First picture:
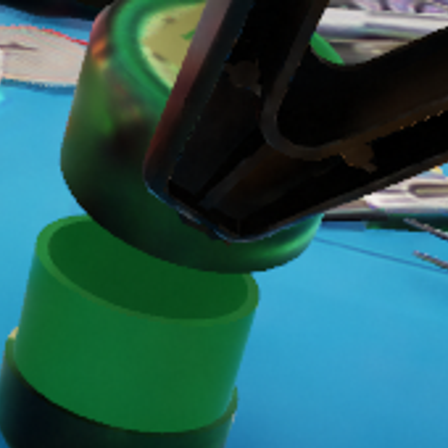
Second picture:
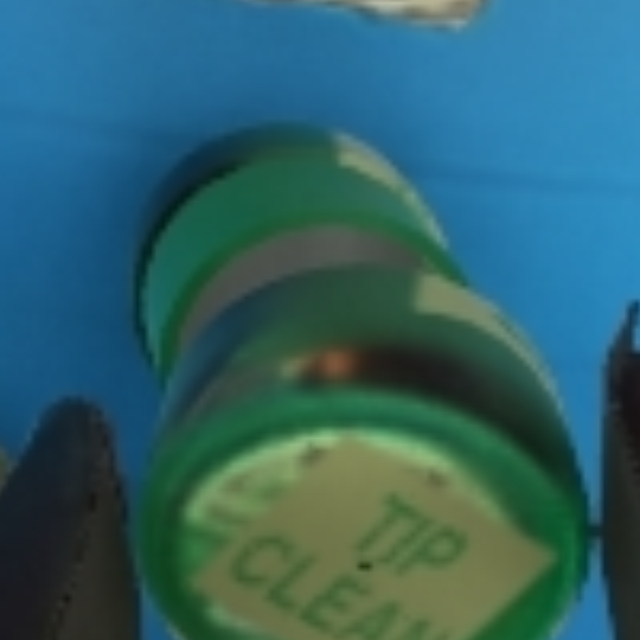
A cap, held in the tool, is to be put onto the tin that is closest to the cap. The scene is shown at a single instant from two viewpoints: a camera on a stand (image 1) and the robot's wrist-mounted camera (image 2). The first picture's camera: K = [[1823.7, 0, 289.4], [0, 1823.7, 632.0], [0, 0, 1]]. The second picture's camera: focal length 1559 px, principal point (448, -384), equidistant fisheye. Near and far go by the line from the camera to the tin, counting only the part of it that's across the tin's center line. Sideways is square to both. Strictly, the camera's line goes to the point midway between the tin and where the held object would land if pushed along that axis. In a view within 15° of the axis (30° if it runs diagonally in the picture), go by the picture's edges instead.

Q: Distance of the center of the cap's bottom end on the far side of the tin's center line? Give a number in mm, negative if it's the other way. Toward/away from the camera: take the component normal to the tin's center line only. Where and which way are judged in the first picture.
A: 1
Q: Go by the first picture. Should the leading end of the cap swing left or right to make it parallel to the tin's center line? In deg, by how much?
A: right, 3°
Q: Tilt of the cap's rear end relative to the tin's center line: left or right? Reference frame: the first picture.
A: right
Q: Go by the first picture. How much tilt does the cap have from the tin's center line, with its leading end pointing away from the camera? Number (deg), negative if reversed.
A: 11
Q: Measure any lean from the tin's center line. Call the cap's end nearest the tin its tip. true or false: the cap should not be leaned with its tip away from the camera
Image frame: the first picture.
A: true
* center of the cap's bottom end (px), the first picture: (190, 186)
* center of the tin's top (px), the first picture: (149, 267)
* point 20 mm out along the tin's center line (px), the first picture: (190, 102)
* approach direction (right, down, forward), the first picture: [-0.27, 0.78, 0.57]
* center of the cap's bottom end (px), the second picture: (361, 445)
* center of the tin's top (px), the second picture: (324, 361)
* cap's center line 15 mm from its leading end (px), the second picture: (365, 548)
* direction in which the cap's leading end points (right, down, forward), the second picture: [-0.06, 0.04, 1.00]
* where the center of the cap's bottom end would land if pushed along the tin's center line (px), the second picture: (334, 388)
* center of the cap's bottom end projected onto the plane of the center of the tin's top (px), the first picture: (169, 268)
